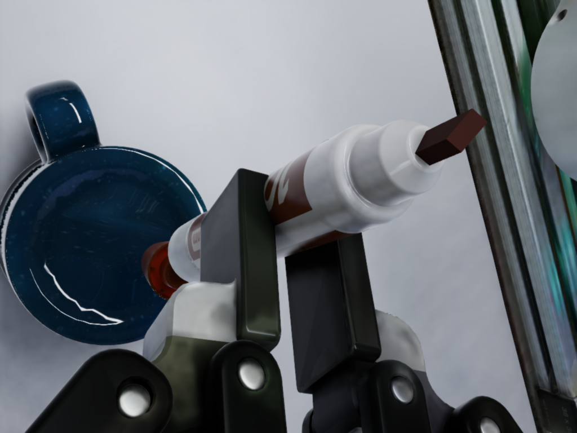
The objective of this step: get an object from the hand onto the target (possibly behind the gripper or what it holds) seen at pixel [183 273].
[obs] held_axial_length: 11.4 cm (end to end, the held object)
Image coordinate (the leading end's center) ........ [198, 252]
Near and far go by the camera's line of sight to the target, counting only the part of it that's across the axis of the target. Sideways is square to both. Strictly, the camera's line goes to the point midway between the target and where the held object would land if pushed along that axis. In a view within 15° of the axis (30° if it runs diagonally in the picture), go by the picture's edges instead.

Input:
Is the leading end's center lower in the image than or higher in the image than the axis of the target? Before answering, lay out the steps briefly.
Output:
Leading end at [198, 252], target at [183, 273]
Gap along the axis ≈ 10.8 mm
Pushed straight on, it lands at [188, 249]
Its miss has a component of 24.4 px up in the image
Scale that way ≈ 3.34 px/mm
Offset = 24.4 / 3.34 = 7.3 mm
Final answer: higher
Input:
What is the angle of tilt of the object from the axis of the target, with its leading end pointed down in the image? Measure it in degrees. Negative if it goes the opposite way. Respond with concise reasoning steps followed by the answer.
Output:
Leading end at [198, 252]
50 mm back along its center line: [272, 218]
If it were straight, that would be at [261, 274]
The difference has a component of 55.3 px up in the image
At about 4.58 px/mm, that's 55.3 / 4.58 = 12.1 mm
Its back end leans asin(12.1 / 50) = 14° that way, so its leading end points down in the image
Final answer: 14
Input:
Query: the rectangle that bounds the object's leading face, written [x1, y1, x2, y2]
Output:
[167, 221, 227, 284]
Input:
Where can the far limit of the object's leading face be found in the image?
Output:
[226, 263]
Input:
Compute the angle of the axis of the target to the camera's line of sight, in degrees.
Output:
16°
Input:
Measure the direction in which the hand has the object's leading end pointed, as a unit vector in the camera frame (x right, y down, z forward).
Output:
[-0.45, 0.20, 0.87]
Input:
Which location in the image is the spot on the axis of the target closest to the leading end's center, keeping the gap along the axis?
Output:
[192, 278]
